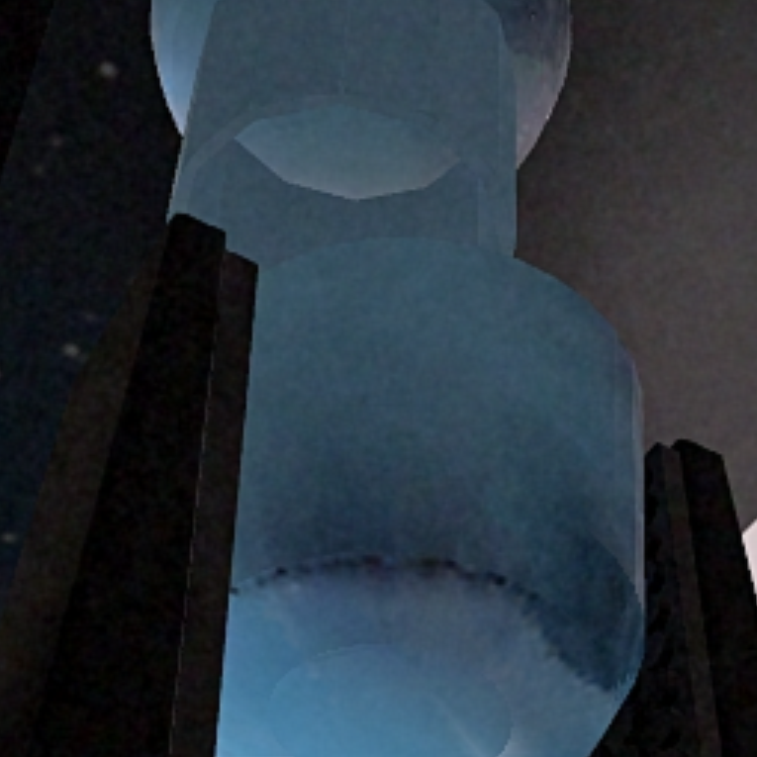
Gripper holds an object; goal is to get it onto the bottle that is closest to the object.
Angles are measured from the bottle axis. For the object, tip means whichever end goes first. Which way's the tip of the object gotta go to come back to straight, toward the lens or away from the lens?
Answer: Away

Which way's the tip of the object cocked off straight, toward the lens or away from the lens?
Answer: Toward

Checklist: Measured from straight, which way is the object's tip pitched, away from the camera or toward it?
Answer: The tip is pitched 5° toward the camera.

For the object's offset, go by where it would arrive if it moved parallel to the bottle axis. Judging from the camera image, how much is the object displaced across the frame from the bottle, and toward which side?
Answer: 7.6 mm toward the right

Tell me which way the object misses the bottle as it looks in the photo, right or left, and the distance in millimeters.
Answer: Right, 7.6 millimeters

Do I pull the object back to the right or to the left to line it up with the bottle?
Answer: left

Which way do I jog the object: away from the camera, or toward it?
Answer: away

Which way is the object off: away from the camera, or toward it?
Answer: toward

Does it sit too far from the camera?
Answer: No.
